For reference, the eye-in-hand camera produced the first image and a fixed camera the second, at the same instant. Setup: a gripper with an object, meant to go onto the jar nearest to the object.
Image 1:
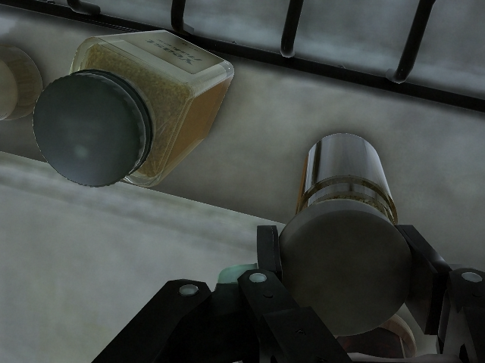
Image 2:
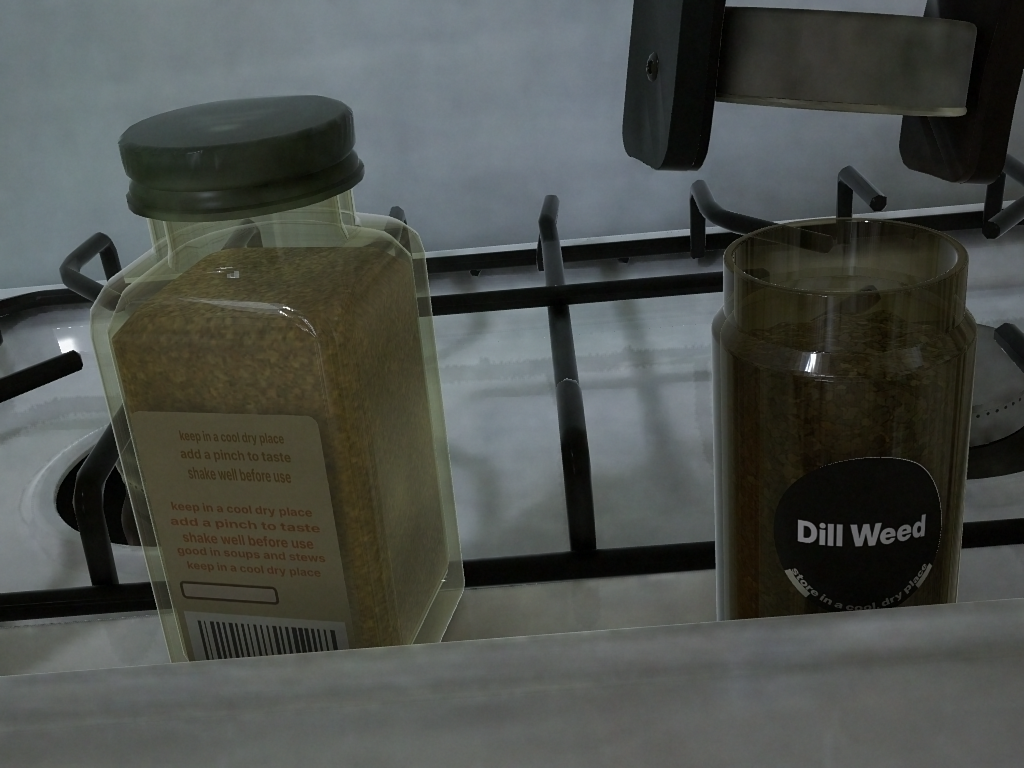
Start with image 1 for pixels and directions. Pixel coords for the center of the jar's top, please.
(345, 236)

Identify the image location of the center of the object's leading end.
(337, 259)

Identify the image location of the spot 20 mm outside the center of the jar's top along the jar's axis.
(347, 261)

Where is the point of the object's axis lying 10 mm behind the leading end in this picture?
(343, 271)

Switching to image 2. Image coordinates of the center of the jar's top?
(842, 252)

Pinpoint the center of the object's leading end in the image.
(815, 104)

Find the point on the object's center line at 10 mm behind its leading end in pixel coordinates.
(823, 39)

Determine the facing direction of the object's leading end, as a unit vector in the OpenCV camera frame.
[-0.06, 0.96, 0.27]

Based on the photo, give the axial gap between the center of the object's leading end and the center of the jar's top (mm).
24.4 mm

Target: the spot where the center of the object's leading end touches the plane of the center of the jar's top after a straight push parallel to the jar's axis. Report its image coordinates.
(813, 251)

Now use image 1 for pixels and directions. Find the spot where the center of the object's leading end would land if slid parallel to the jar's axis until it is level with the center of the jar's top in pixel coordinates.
(336, 228)

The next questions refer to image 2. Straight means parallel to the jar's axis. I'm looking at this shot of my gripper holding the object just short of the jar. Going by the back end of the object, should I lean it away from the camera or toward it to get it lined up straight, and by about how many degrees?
Toward the camera, 11°

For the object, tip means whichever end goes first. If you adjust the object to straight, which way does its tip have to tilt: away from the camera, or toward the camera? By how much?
Away from the camera, 11 degrees

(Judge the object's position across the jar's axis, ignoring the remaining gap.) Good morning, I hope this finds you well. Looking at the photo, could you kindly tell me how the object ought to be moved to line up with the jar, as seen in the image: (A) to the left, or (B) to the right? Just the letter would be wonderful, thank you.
B

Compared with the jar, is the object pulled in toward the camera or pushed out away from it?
Pushed out

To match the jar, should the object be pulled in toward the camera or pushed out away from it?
Pulled in

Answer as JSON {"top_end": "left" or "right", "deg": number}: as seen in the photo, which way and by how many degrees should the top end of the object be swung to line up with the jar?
{"top_end": "left", "deg": 6}

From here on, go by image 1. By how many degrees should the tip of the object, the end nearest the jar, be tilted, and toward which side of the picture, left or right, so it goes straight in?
11° to the right

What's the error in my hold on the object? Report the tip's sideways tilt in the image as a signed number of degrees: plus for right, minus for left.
-11°

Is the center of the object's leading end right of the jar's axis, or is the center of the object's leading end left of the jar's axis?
Left

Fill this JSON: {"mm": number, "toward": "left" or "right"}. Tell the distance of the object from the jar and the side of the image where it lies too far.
{"mm": 3.6, "toward": "left"}
